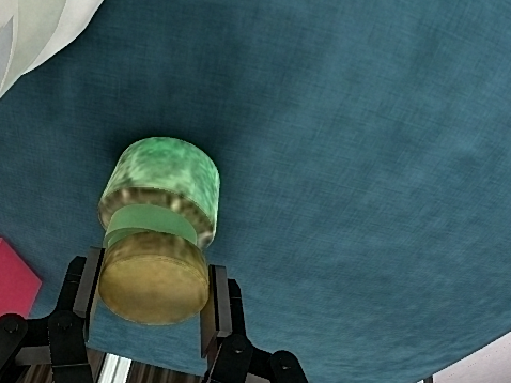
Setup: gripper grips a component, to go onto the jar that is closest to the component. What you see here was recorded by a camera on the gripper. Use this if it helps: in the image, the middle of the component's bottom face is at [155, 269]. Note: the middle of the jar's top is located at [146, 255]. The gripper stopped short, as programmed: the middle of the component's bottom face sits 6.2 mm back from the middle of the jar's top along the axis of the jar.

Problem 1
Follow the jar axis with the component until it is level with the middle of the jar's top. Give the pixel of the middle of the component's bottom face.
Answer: [158, 258]
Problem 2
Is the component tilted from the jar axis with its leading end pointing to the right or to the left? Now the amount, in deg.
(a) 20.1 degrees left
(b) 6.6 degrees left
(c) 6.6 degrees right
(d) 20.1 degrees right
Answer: b
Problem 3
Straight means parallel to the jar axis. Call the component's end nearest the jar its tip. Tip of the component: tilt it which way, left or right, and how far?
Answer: 6.6° to the right
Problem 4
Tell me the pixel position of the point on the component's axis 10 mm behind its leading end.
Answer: [153, 286]
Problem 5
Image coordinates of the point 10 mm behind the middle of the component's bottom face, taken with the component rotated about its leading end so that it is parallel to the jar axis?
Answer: [150, 288]
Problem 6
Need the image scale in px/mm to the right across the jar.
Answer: 2.2
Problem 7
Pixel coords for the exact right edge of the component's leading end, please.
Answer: [206, 277]
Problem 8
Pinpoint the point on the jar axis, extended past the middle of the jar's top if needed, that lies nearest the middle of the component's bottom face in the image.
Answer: [143, 266]
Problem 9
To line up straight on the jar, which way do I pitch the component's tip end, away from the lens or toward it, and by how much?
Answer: Toward the lens, 13.0°
